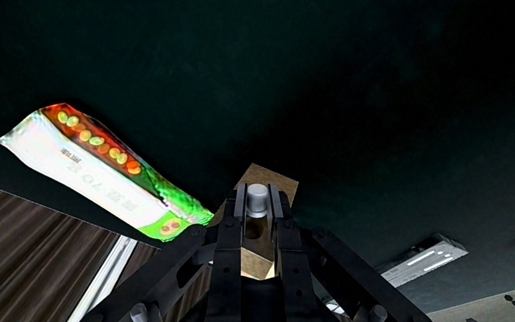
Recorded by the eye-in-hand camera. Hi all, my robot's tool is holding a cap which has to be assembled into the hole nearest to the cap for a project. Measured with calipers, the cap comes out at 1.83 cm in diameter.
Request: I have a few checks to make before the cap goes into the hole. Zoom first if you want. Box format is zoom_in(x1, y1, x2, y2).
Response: zoom_in(200, 190, 300, 290)
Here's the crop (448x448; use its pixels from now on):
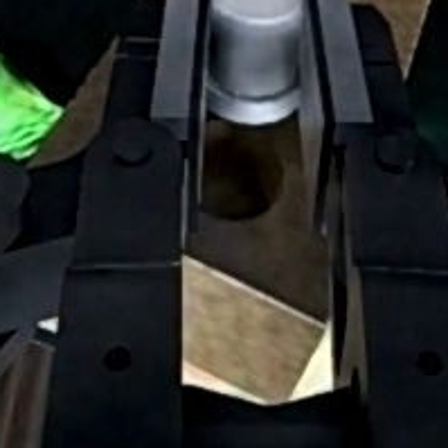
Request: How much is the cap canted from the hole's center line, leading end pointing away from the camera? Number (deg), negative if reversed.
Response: -8
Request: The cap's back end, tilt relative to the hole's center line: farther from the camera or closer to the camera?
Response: Farther
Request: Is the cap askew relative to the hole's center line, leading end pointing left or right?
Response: Right
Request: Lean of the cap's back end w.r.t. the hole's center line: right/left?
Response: Left
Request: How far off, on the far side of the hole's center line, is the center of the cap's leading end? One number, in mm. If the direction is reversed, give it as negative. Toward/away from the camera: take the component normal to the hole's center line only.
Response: +7.7
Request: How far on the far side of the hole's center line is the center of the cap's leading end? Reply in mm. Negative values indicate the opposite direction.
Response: +7.7
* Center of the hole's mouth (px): [228, 168]
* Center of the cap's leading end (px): [249, 88]
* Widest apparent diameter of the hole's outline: 117 px
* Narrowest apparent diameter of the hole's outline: 97 px
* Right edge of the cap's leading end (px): [303, 98]
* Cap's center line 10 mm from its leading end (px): [253, 40]
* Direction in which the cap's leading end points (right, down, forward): [-0.07, 0.90, 0.44]
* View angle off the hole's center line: 37°
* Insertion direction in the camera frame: [-0.22, 0.78, 0.58]
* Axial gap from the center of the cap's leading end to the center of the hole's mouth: 12.1 mm
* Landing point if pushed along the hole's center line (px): [235, 132]
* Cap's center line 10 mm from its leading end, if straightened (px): [262, 48]
